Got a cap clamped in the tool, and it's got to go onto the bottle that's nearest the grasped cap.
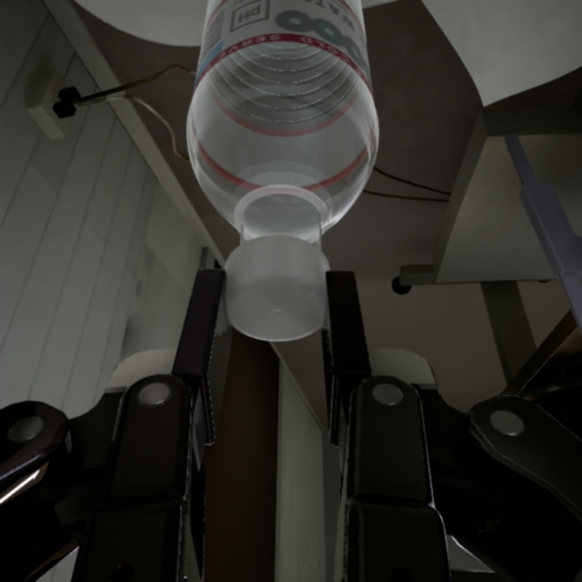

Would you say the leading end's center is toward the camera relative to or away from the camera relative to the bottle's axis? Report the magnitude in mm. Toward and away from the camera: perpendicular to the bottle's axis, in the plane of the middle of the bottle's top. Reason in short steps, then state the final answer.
Leading end at (277, 273), bottle at (281, 222)
Gap along the axis ≈ 23.7 mm
Pushed straight on, it lands at (279, 205)
Its miss has a component of 16.3 px toward the camera
Scale that way ≈ 2.3 px/mm
Offset = 16.3 / 2.3 = 7.1 mm
Final answer: toward, 7.1 mm
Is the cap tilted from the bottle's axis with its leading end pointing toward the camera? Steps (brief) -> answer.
If it were straight, the cap would be seen about 55° from end-on
It's seen about 48° from end-on
Its tail end leans 55 - 48 = 7° toward the camera, so its leading end points away from the camera
Final answer: no
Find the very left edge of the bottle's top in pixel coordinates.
(233, 220)
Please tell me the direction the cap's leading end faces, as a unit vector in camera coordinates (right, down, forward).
[-0.01, -0.77, 0.64]
